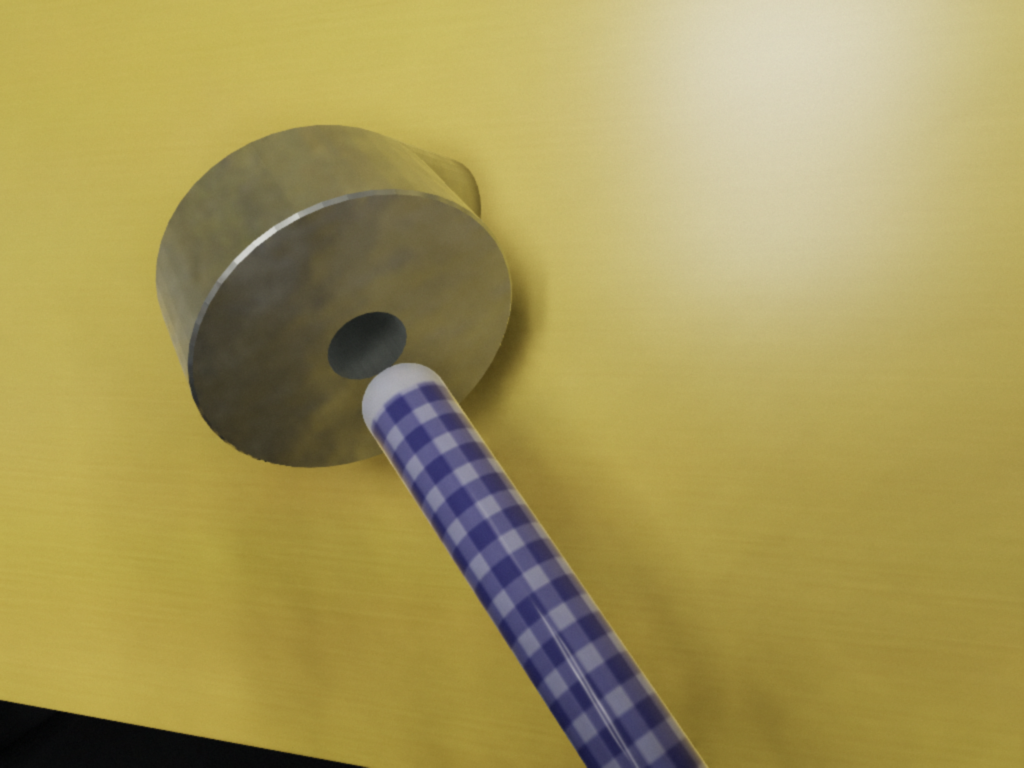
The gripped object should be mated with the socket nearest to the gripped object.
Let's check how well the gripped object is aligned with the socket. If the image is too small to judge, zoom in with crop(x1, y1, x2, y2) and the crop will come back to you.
crop(190, 210, 640, 660)
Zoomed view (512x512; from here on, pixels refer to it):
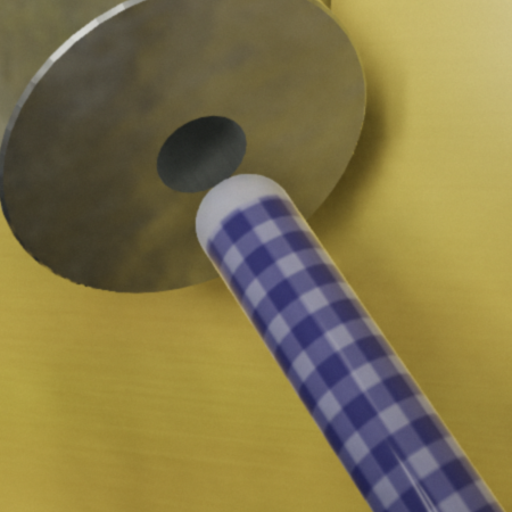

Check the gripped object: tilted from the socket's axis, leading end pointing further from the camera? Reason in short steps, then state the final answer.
If it were straight, the gripped object would be seen about 47° from end-on
It's seen about 56° from end-on
Its rear end leans 56 - 47 = 9° further from the camera, so its leading end points nearer to the camera
Final answer: No

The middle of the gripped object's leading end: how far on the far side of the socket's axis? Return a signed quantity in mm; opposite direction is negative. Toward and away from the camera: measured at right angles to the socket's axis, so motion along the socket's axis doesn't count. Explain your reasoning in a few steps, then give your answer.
Leading end at (225, 190), socket at (202, 155)
Gap along the axis ≈ 12.2 mm
Pushed straight in, it lands at (193, 140)
Its miss has a component of 17.8 px nearer to the camera
Scale that way ≈ 4.87 px/mm
Offset = 17.8 / 4.87 = 3.7 mm
Final answer: -3.7

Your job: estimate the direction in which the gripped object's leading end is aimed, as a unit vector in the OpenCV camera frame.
[-0.53, -0.70, 0.48]

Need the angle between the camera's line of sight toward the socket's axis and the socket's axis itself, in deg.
44°

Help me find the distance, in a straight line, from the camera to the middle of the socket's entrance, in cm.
13.0 cm
